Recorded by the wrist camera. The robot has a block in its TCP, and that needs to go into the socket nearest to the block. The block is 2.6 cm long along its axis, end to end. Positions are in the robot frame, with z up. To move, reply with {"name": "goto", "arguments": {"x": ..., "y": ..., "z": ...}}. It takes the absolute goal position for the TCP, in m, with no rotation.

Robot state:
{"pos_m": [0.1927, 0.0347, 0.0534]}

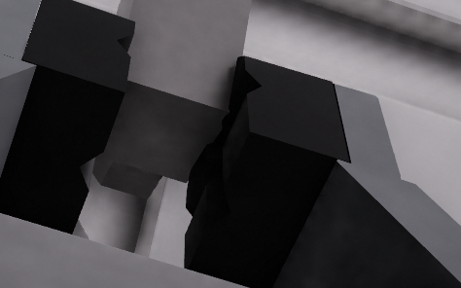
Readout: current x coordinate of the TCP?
0.1927
